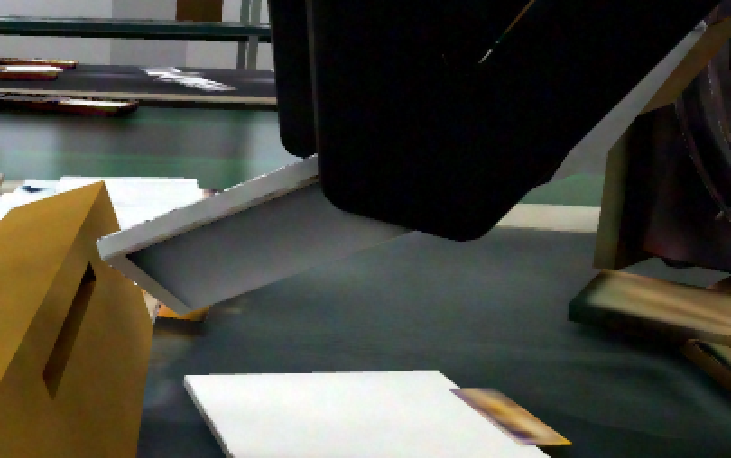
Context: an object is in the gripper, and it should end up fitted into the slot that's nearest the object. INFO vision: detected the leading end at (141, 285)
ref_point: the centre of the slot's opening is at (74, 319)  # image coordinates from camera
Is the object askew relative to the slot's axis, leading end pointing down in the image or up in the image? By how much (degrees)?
6 degrees down
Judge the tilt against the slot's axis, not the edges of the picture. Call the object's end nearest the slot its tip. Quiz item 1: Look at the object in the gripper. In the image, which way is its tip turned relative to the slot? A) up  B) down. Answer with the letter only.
B
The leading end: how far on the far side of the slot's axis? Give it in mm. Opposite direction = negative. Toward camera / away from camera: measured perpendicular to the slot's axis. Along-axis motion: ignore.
-0.5
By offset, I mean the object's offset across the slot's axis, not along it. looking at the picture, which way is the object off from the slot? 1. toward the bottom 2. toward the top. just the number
2
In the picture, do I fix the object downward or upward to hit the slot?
Fix it downward in the picture.
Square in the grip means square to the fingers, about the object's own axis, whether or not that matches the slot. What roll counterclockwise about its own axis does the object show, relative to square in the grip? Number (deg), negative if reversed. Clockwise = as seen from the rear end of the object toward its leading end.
-27
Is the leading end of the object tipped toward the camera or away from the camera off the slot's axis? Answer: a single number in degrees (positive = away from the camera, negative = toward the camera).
1
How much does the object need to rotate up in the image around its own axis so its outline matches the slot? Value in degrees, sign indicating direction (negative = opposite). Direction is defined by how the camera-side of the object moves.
-30
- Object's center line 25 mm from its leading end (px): (336, 210)
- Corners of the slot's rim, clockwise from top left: (89, 260), (96, 280), (52, 403), (41, 374)
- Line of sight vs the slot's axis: 76 degrees
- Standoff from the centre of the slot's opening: 9.6 mm
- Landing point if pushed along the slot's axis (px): (69, 305)
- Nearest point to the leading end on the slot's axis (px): (146, 299)
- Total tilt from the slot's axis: 6 degrees
